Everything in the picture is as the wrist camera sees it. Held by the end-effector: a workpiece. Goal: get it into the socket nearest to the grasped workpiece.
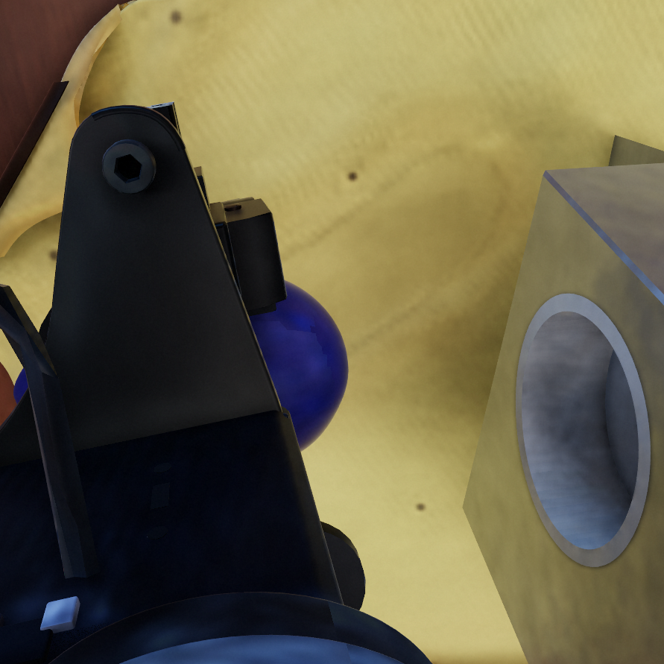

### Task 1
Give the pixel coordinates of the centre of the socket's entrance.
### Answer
(570, 430)

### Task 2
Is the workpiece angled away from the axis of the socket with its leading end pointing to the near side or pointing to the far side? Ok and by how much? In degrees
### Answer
near side, 1.0°

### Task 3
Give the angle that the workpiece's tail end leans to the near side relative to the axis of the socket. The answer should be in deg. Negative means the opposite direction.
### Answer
-1.0

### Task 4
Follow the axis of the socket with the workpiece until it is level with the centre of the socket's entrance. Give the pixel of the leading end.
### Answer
(498, 345)

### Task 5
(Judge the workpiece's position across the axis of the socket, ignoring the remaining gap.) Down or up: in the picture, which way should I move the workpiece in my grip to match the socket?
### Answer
down

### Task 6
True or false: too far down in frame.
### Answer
False

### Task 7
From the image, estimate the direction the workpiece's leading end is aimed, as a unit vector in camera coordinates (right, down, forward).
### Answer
[0.99, -0.11, 0.13]

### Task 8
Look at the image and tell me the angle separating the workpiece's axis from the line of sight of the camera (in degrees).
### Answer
79.8°

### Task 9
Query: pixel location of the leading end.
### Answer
(346, 360)

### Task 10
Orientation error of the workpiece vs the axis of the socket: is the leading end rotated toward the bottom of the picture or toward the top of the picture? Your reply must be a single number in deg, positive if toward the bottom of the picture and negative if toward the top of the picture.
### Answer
-0.7

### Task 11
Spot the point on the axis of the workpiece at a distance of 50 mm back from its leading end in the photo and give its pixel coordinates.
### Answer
(85, 389)

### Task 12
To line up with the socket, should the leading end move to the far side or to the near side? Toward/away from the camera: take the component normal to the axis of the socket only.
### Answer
near side
